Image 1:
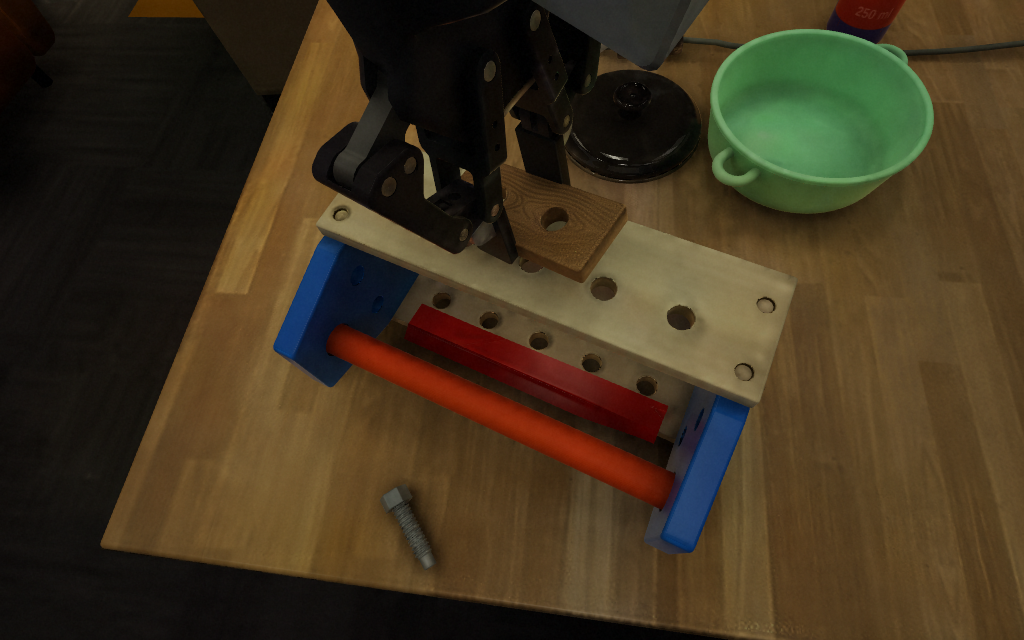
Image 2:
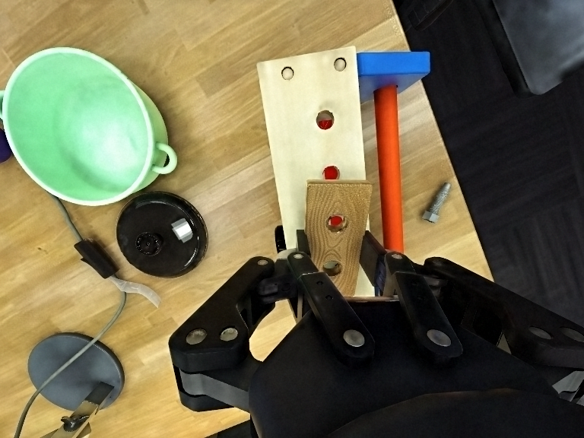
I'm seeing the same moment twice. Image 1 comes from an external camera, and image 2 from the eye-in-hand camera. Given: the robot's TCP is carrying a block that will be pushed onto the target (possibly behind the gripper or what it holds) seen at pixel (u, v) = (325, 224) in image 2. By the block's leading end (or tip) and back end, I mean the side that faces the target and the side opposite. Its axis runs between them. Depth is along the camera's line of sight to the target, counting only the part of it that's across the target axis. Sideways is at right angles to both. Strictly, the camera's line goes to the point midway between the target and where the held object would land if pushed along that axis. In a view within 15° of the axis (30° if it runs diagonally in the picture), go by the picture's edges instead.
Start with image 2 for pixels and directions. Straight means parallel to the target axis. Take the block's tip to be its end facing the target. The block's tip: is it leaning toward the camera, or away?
toward
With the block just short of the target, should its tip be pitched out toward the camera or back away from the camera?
Back away from the camera
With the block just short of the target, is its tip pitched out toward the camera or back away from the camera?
Out toward the camera
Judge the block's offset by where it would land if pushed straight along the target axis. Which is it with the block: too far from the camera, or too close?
Too far from the camera, 5.2 mm.
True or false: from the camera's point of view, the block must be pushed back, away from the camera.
False
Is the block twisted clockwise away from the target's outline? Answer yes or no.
Yes
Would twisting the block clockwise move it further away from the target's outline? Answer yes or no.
Yes
